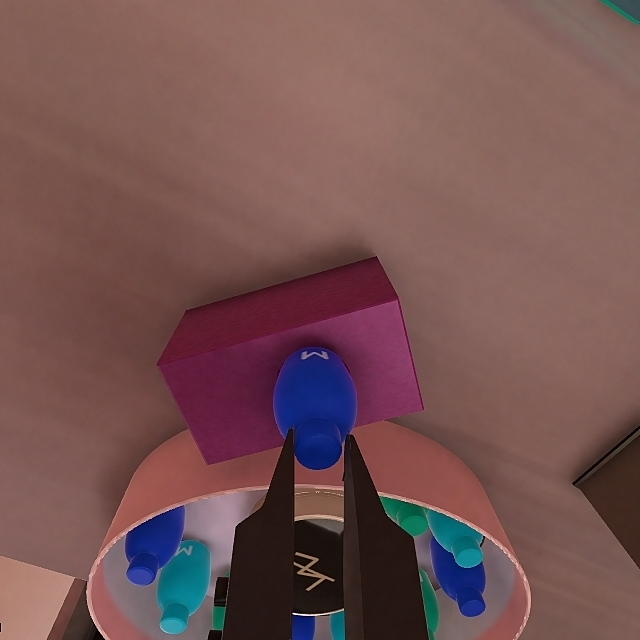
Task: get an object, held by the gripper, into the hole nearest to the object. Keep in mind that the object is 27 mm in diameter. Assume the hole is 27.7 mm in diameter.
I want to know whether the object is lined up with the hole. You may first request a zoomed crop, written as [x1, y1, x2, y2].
[210, 260, 420, 470]
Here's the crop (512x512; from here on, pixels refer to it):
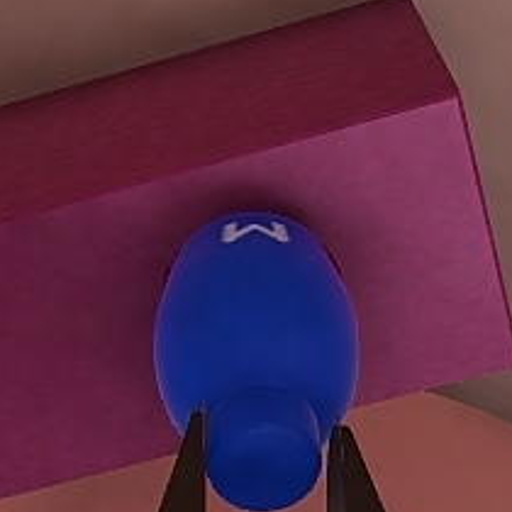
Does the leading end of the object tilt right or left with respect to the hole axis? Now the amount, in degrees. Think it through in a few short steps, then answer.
Leading end at (251, 278)
30 mm back along its center line: (260, 409)
If it were straight, that would be at (259, 407)
The difference has a component of 0.9 px right
At about 8.24 px/mm, that's 0.9 / 8.24 = 0.1 mm
Its back end leans asin(0.1 / 30) = 0° that way
Answer: 0°
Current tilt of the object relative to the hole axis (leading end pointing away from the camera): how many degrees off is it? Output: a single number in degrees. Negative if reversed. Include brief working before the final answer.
Leading end at (251, 278)
30 mm back along its center line: (260, 409)
If it were straight, that would be at (259, 407)
The difference has a component of 1.8 px away from the camera
At about 6.69 px/mm, that's 1.8 / 6.69 = 0.3 mm
Its back end leans asin(0.3 / 30) = 1° that way, so its leading end points towards the camera
Answer: -1
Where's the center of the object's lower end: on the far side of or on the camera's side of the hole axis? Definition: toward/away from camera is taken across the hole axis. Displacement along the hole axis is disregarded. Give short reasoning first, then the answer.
Leading end at (251, 278), hole at (253, 302)
Gap along the axis ≈ 1.2 mm
Pushed straight in, it lands at (251, 274)
Its miss has a component of 28.0 px towards the camera
Scale that way ≈ 5.81 px/mm
Offset = 28.0 / 5.81 = 4.8 mm
Answer: Camera's side
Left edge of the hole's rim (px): (159, 307)
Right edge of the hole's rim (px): (346, 296)
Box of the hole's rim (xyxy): [159, 220, 346, 378]
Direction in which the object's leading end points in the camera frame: [-0.05, -0.42, 0.90]
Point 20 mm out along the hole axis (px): (257, 384)
